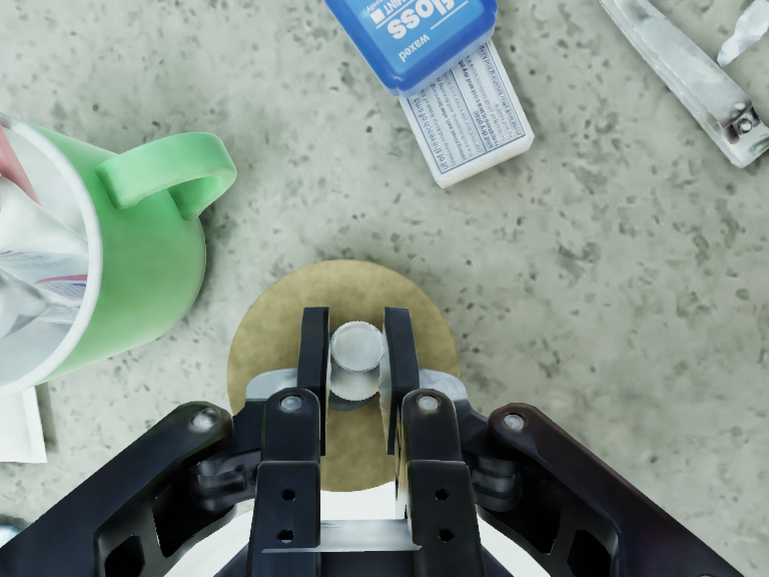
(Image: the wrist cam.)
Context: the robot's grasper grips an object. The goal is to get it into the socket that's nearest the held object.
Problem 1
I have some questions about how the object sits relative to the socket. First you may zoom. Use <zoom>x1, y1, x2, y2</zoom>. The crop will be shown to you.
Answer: <zoom>300, 300, 440, 440</zoom>
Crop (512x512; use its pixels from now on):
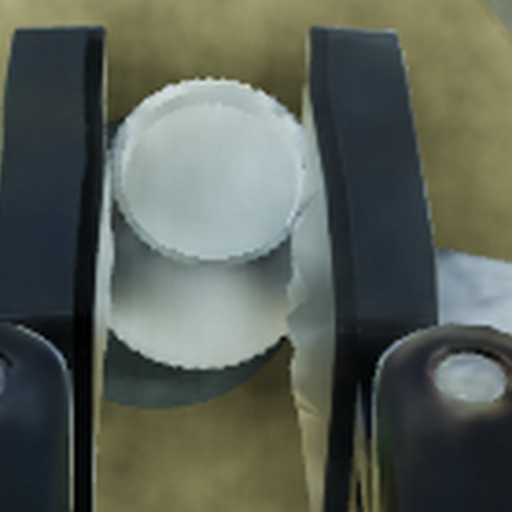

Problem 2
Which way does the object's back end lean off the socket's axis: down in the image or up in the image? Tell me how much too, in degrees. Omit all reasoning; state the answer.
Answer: 12 degrees up

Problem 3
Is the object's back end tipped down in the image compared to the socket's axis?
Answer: no

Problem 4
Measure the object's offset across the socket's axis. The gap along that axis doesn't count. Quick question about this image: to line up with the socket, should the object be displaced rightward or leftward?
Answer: It should be displaced leftward.

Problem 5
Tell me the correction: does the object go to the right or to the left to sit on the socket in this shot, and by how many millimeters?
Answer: To the left, 3 millimeters

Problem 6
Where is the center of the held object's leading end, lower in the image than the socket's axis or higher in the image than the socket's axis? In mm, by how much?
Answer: 1 mm lower

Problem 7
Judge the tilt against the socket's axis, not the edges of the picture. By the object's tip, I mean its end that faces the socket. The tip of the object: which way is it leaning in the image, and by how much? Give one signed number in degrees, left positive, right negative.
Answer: 2°

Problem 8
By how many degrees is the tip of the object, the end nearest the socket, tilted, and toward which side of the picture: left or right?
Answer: 2° to the left
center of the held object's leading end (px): [200, 262]
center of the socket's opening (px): [159, 259]
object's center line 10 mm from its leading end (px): [205, 218]
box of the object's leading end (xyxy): [85, 156, 315, 371]
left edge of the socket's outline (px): [37, 259]
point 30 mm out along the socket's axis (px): [149, 205]

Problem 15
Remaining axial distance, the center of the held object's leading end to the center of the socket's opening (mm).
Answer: Unclear when looking along the axis: about 0 to 8 mm. A side view would help.
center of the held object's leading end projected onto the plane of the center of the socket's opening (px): [200, 267]
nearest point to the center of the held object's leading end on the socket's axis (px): [159, 254]
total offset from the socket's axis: 3 mm
